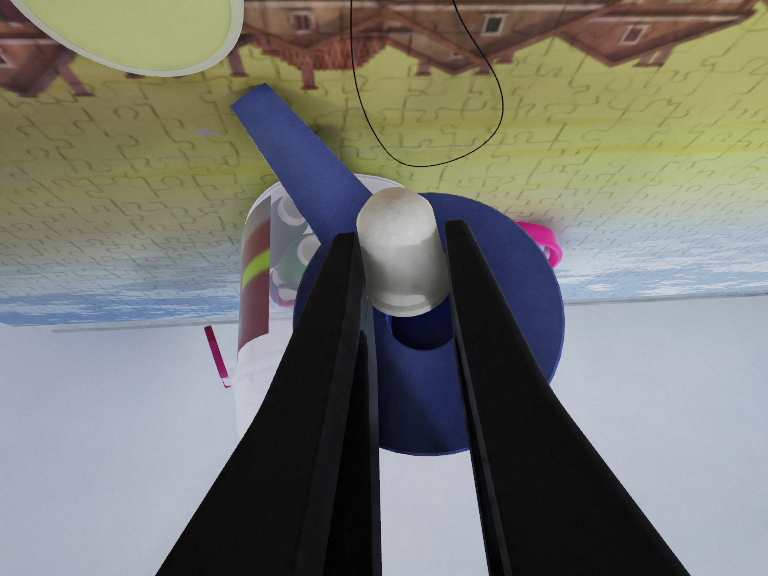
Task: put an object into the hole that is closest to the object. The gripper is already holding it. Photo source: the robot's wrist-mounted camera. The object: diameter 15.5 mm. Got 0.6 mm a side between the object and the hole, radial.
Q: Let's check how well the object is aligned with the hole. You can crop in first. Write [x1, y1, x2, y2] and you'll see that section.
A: [280, 130, 560, 410]
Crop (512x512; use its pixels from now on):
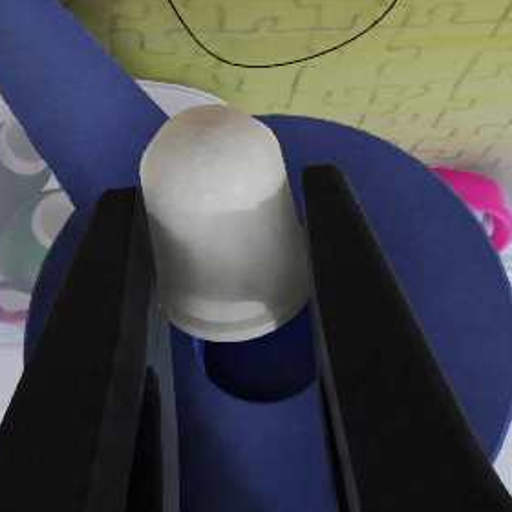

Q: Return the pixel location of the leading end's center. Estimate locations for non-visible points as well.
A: (233, 273)

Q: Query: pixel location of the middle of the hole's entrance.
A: (262, 333)

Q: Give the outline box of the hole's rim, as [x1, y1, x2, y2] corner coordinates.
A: [193, 267, 333, 403]

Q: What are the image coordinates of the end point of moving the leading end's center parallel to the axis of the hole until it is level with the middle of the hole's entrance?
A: (249, 336)

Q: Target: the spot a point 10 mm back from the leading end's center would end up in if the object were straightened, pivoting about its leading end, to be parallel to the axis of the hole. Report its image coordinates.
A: (223, 235)

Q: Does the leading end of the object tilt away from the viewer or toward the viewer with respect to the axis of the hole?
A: Toward

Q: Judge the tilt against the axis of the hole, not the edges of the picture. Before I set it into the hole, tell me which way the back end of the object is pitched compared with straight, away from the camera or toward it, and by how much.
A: Away from the camera by 19°
